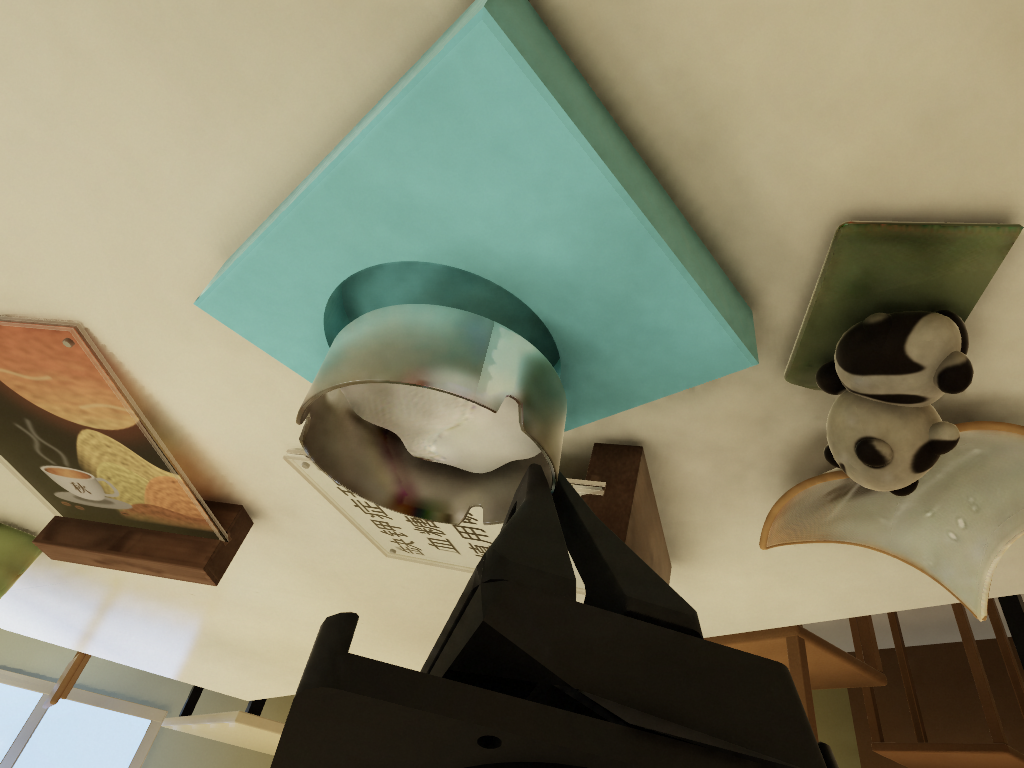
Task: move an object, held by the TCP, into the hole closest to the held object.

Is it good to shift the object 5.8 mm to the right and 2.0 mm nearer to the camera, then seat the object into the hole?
Not yet. That move goes the wrong way. Shift the object 5.8 mm to the left and 2.0 mm nearer to the camera. Then guide it straight in.
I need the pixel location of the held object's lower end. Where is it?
(448, 389)
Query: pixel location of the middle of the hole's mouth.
(441, 357)
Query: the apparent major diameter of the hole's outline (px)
244 px
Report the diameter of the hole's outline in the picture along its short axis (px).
155 px
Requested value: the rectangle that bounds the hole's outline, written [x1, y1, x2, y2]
[323, 261, 560, 428]
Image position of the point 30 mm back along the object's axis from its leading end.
(426, 464)
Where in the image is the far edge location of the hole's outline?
(422, 420)
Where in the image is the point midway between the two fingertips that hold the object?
(538, 479)
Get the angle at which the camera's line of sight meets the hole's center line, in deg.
51°
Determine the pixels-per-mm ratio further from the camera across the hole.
1.8
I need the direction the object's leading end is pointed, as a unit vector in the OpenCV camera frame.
[0.17, -0.77, 0.62]
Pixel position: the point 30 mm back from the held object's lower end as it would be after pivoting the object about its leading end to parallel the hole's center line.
(425, 464)
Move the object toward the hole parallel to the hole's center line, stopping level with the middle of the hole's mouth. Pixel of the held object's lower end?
(456, 366)
